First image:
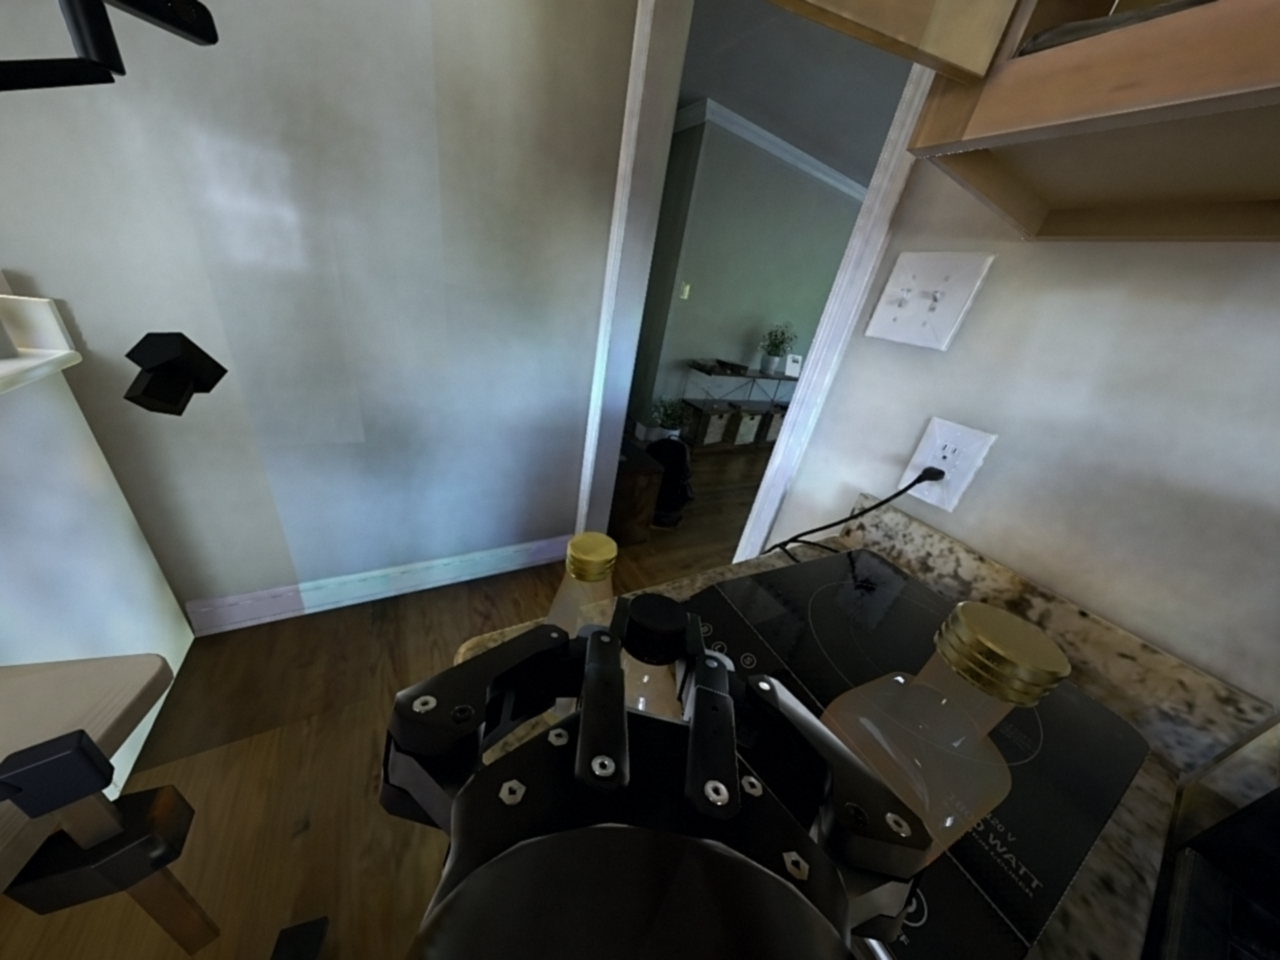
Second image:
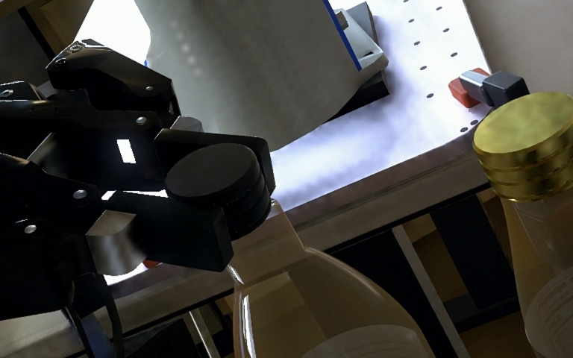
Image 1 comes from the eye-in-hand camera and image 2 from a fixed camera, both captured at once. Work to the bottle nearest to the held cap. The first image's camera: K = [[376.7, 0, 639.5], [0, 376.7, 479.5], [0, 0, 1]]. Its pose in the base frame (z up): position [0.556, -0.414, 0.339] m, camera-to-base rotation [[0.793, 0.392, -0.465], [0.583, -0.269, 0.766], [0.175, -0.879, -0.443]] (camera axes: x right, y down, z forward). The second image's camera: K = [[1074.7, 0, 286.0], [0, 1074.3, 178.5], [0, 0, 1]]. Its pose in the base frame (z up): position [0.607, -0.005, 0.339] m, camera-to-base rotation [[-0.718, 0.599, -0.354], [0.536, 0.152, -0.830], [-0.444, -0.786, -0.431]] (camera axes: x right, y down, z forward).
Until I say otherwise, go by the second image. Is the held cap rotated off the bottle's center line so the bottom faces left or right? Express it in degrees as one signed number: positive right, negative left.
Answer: -8
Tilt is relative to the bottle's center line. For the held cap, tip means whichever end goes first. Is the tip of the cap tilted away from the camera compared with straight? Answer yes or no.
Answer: yes
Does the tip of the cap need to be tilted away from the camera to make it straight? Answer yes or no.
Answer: no
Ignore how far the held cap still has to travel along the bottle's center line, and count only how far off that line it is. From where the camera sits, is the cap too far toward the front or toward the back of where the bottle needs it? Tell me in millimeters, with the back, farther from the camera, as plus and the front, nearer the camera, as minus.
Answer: +1.5 mm
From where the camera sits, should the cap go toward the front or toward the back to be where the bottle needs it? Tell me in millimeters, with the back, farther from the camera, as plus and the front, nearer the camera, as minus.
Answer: -1.5 mm
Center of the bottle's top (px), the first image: (647, 642)
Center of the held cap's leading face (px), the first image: (651, 642)
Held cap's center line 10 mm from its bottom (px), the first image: (655, 625)
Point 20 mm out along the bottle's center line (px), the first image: (655, 613)
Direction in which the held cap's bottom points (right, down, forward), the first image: [-0.20, 0.95, 0.25]
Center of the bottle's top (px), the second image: (244, 222)
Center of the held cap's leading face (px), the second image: (226, 215)
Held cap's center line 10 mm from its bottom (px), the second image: (217, 190)
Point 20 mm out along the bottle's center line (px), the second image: (214, 172)
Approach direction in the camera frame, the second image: [0.44, 0.79, 0.43]
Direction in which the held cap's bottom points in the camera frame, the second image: [0.27, 0.80, 0.54]
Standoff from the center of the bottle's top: 4.6 mm
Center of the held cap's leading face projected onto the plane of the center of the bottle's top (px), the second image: (233, 226)
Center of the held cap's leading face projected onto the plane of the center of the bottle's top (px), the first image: (649, 649)
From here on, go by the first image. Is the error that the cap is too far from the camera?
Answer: No
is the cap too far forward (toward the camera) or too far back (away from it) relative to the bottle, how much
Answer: too far forward, 3.5 mm
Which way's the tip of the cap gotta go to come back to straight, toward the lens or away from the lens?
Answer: Away
